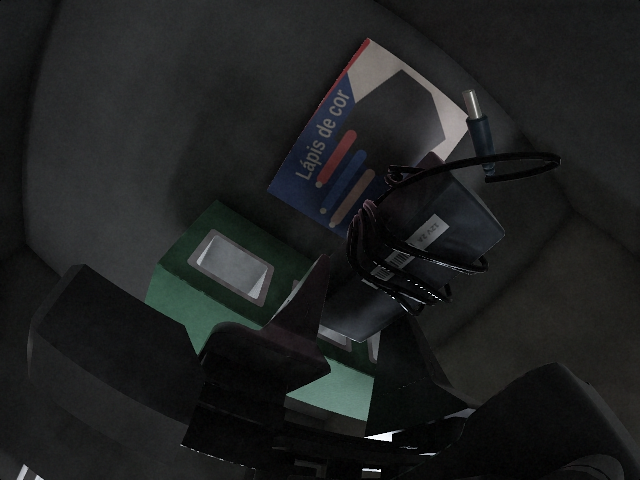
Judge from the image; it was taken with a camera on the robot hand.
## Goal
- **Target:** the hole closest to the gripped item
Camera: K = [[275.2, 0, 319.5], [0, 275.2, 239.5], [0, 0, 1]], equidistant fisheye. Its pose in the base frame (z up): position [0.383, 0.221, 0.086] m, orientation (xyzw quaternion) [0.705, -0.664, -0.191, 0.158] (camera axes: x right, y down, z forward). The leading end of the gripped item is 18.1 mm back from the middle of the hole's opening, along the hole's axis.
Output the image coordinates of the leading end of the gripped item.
(335, 309)
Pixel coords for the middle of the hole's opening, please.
(321, 315)
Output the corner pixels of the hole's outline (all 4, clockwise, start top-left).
(298, 285), (344, 311), (346, 346), (293, 319)
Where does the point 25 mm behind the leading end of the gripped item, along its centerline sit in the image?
(365, 285)
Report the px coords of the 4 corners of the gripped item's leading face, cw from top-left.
(310, 275), (360, 303), (360, 344), (302, 317)
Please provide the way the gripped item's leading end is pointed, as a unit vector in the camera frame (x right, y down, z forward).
[-0.56, 0.63, 0.53]
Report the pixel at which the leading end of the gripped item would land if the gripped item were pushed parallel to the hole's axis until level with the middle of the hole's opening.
(315, 327)
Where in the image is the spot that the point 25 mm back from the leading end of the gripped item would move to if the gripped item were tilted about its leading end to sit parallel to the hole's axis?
(365, 281)
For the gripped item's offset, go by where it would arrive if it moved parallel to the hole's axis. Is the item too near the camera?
Yes
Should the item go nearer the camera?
No
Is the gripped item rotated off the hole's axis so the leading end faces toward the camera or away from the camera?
away
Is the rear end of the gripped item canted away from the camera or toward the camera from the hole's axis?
toward
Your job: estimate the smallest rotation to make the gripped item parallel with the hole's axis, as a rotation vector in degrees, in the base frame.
[4, 6, -1]
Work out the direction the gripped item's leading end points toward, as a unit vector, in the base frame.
[-0.84, 0.53, -0.13]
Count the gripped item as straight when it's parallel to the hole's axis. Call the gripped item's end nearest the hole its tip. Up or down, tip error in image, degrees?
Up 3°
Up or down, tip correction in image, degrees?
Down 3°
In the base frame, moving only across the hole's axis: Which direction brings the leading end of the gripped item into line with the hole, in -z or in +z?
-z
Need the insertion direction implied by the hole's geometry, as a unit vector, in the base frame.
[-0.83, 0.55, 0.00]
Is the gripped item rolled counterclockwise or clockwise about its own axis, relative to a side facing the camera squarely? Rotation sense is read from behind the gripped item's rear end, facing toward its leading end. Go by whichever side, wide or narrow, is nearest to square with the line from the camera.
counterclockwise
